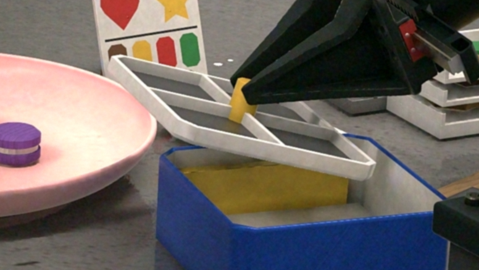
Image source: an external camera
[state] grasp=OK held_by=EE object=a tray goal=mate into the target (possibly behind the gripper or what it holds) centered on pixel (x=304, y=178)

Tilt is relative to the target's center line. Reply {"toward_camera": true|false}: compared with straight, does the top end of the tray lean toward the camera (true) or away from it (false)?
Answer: {"toward_camera": false}

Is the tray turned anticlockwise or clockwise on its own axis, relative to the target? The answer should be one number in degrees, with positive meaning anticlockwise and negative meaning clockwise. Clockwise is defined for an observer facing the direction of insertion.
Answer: 1

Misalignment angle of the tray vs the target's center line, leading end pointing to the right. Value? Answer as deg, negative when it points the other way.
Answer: -15

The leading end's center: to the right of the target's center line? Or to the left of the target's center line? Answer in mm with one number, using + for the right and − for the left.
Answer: -35.3

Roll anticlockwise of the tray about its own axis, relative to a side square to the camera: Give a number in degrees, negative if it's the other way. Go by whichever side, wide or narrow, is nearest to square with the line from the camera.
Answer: 27

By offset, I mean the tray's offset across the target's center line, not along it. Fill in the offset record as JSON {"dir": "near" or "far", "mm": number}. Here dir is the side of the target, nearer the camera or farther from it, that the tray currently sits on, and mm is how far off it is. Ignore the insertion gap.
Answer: {"dir": "far", "mm": 12.7}

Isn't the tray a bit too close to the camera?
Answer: No

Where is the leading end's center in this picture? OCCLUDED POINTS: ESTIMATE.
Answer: [236, 125]

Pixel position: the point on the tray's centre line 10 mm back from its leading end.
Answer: [243, 106]

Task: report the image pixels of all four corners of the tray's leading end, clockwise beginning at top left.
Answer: [101, 67], [289, 110], [376, 184], [177, 141]

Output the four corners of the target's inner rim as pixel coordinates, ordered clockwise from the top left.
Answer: [158, 149], [362, 132], [457, 208], [239, 229]

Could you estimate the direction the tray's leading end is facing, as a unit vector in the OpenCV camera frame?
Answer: [-0.32, 0.92, 0.21]

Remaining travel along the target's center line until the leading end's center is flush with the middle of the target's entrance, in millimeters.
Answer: 21.2 mm

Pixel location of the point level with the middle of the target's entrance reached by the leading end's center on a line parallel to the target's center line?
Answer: [234, 165]

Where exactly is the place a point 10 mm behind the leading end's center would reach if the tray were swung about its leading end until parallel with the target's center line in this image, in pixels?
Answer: [237, 106]
